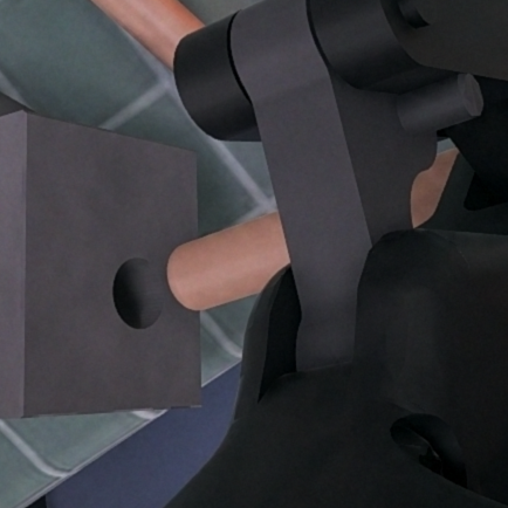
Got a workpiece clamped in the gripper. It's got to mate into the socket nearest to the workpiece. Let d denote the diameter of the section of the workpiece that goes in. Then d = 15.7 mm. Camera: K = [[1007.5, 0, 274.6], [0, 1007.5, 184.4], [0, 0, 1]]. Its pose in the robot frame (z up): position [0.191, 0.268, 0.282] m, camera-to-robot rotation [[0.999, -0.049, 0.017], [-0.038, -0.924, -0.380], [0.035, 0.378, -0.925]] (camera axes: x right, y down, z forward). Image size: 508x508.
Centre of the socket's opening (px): (139,293)
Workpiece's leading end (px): (182,280)
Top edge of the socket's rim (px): (135,257)
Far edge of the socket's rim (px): (163,290)
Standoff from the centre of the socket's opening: 12.3 mm
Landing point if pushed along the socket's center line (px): (144,285)

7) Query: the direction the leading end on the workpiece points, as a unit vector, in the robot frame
[-0.83, -0.43, -0.35]

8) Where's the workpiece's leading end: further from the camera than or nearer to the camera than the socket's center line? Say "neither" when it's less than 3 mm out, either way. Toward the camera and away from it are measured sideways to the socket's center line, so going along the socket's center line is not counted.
neither

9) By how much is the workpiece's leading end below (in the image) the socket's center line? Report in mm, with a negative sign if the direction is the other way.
-1.7

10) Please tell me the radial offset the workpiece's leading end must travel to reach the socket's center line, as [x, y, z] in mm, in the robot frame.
[-1.2, -0.8, 2.4]

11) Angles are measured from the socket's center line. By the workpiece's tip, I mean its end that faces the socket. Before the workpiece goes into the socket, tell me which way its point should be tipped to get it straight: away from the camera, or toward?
Away

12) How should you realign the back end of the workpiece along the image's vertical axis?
Tilt it down

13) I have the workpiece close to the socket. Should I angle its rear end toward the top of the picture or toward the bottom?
Bottom
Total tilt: 11.6°
